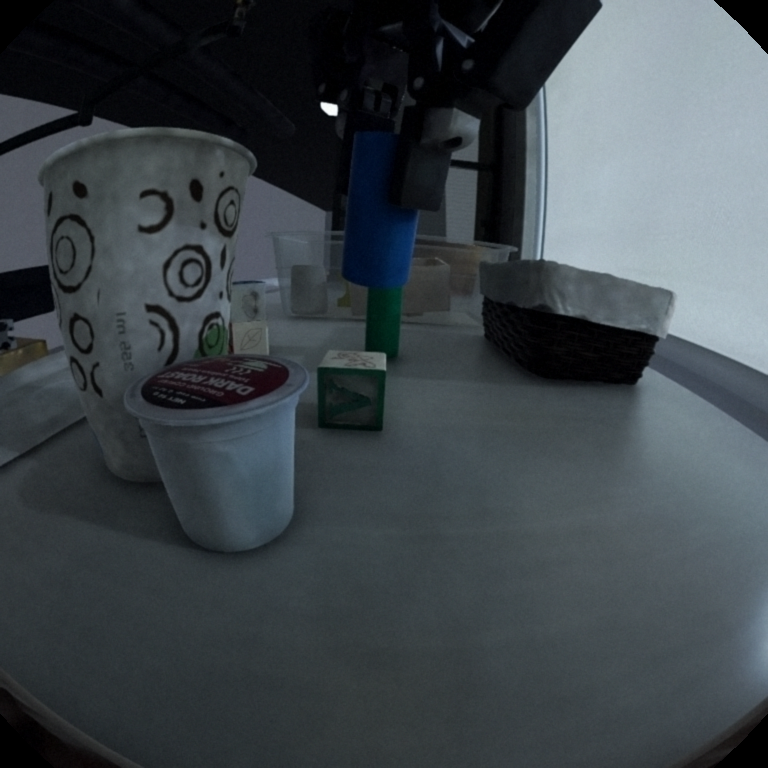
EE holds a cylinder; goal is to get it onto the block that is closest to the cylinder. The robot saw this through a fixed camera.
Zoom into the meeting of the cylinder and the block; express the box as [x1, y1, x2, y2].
[160, 40, 600, 480]
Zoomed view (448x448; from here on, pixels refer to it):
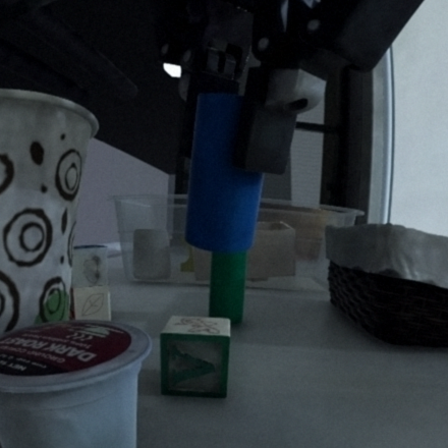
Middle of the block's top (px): (197, 324)
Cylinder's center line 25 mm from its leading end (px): (225, 183)
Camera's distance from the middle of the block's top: 16.4 cm
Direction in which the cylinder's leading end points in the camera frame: [-0.12, 0.80, 0.59]
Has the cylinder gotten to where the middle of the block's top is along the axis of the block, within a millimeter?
No
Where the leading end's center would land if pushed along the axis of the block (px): (214, 328)
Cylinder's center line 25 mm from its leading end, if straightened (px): (221, 182)
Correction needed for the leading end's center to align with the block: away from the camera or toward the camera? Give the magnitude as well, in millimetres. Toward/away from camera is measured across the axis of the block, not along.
Away, 6.2 mm
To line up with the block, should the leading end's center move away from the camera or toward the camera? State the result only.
Away
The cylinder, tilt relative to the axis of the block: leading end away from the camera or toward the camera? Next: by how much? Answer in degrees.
Away, 17°
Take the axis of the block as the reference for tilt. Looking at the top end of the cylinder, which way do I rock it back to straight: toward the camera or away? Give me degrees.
Away from the camera, 17°
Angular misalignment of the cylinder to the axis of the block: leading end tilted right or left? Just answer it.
Left
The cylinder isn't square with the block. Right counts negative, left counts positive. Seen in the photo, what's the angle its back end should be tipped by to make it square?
3°
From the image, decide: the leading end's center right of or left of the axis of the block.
Right
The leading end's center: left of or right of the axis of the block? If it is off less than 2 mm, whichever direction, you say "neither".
Right
